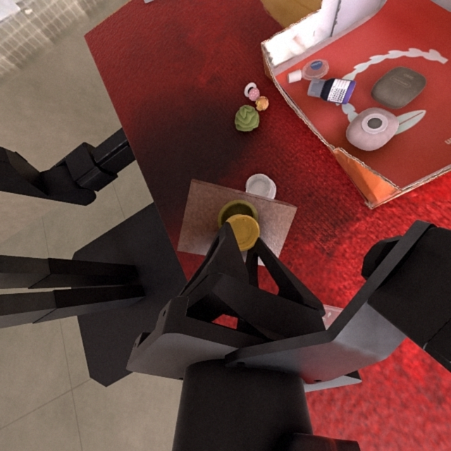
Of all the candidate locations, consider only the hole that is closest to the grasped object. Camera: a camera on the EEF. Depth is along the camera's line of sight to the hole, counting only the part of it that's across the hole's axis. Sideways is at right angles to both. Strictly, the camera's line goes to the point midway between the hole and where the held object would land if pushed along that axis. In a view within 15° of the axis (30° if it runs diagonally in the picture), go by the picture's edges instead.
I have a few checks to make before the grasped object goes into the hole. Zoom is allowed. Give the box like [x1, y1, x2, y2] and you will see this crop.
[180, 190, 280, 290]
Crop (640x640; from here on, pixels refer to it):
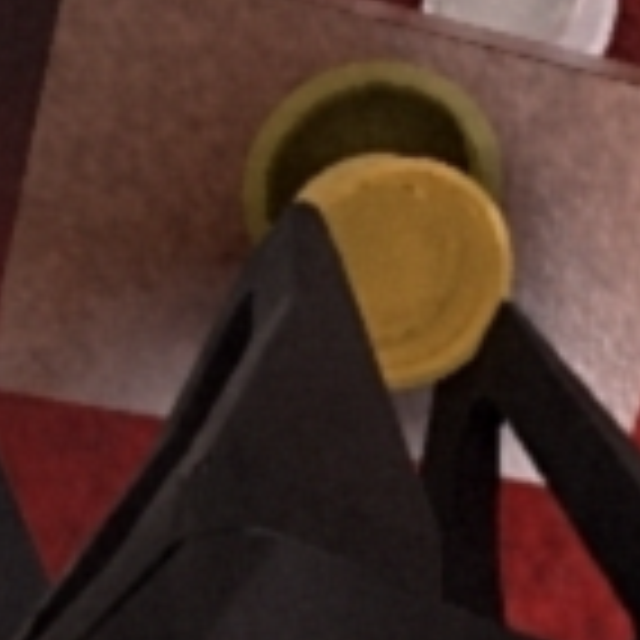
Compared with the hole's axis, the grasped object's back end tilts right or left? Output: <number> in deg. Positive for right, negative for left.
10
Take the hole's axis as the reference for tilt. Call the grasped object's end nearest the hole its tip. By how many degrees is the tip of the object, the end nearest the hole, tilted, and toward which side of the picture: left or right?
10° to the left
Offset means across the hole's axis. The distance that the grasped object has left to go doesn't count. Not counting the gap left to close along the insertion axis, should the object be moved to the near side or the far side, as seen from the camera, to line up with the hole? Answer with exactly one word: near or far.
near
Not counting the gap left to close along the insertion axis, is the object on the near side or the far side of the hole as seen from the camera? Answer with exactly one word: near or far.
far
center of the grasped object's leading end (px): (372, 255)
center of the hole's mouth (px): (374, 190)
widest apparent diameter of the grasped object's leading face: 206 px
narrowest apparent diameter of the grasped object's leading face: 190 px
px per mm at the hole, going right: 6.8
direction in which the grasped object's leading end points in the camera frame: [-0.25, -0.19, 0.95]
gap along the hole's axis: 5 mm
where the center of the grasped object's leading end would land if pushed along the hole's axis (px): (365, 243)
